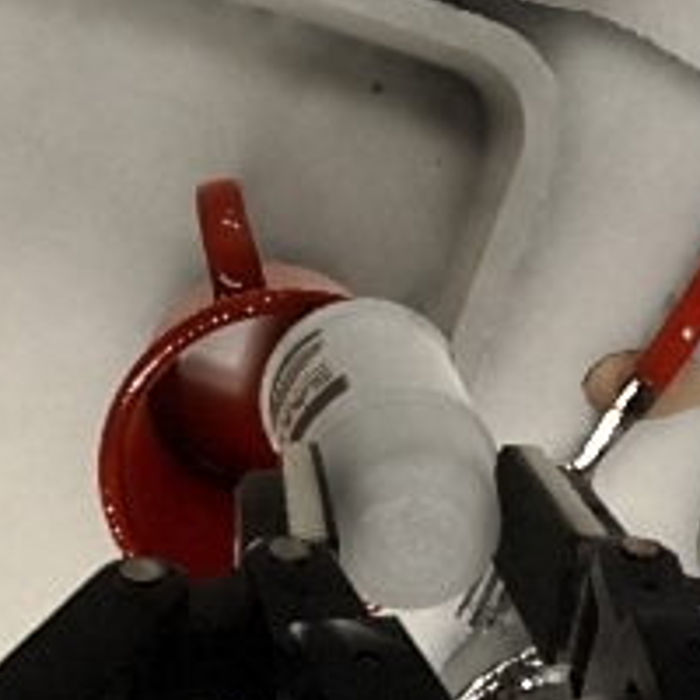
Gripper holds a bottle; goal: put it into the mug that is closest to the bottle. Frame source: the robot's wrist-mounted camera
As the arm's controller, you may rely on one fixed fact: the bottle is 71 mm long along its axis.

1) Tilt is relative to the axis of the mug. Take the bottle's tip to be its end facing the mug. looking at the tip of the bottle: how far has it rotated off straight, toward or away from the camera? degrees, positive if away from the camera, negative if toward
-3°

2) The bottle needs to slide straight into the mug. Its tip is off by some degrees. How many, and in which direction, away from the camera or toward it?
3 degrees, toward the camera.

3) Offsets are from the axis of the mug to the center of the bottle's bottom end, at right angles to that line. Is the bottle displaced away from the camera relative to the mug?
No

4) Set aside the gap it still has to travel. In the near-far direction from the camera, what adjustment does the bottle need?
Move it farther from the camera.

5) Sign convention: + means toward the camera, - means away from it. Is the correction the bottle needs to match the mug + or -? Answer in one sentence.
The correction is -.

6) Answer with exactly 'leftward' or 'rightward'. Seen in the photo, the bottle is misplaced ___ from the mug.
rightward

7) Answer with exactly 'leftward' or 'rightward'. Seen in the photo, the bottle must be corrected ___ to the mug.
leftward
